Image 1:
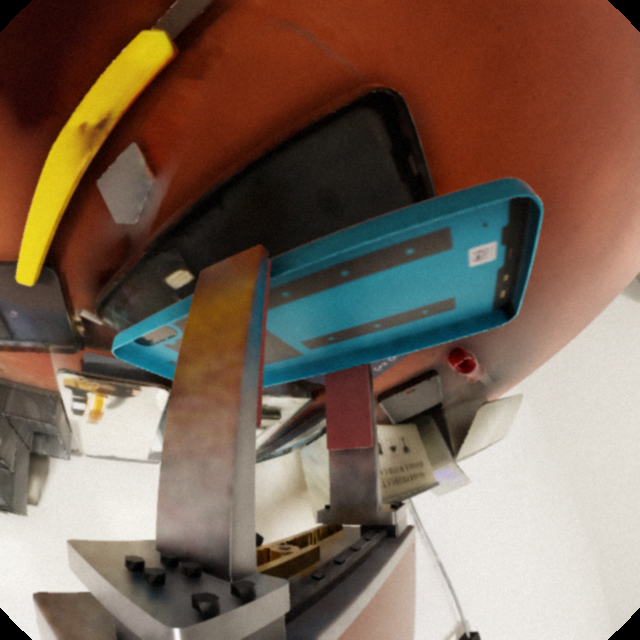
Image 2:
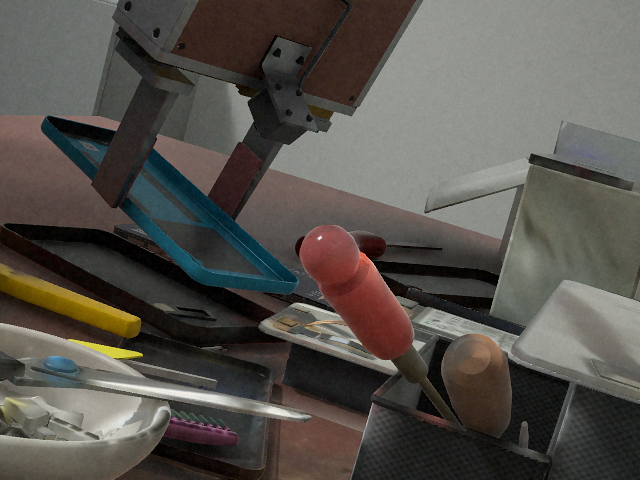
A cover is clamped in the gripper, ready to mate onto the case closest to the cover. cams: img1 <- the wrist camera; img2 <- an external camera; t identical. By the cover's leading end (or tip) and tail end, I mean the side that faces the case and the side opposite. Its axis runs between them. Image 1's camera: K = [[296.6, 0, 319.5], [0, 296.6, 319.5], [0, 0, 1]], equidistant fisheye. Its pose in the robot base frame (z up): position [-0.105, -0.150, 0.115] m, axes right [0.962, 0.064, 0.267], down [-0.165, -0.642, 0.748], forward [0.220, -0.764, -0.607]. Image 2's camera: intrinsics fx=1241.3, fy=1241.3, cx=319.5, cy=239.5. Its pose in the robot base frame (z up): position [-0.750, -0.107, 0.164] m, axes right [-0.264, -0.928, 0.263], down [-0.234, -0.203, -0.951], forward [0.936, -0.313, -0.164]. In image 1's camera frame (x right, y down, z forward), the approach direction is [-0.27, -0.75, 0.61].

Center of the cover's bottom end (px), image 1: x=306, y=320
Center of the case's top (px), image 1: x=261, y=261
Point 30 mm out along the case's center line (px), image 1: x=272, y=311
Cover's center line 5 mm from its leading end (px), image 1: x=307, y=332
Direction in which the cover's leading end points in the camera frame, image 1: [-0.08, -0.87, 0.49]
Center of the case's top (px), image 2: x=143, y=272
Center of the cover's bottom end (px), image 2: x=162, y=209
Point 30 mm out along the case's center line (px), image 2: x=156, y=219
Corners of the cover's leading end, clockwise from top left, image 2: x=34, y=126, x=134, y=148, x=297, y=297, x=197, y=286
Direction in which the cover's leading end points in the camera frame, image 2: [-0.47, 0.84, 0.27]
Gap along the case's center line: 34 mm
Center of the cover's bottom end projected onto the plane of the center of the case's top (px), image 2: x=147, y=268
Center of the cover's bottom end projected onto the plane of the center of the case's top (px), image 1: x=288, y=265

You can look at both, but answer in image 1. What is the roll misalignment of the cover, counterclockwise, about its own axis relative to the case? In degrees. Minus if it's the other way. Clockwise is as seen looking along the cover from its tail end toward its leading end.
-1.3

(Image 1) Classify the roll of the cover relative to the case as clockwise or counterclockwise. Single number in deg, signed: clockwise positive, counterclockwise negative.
1.3

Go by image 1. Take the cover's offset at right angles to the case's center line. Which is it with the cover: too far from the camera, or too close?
Too far from the camera, 6 mm.

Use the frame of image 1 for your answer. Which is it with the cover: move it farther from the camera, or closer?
Move it closer to the camera, 6 mm.

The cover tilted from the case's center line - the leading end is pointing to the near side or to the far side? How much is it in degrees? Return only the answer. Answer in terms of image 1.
Near side, 8.9°

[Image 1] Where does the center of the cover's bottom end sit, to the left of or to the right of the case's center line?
Right

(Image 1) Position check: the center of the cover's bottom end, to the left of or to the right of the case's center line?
Right

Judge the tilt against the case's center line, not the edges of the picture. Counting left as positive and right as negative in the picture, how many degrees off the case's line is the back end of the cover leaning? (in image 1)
11.7°

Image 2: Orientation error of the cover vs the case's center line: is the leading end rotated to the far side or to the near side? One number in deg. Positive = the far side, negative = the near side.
8.1
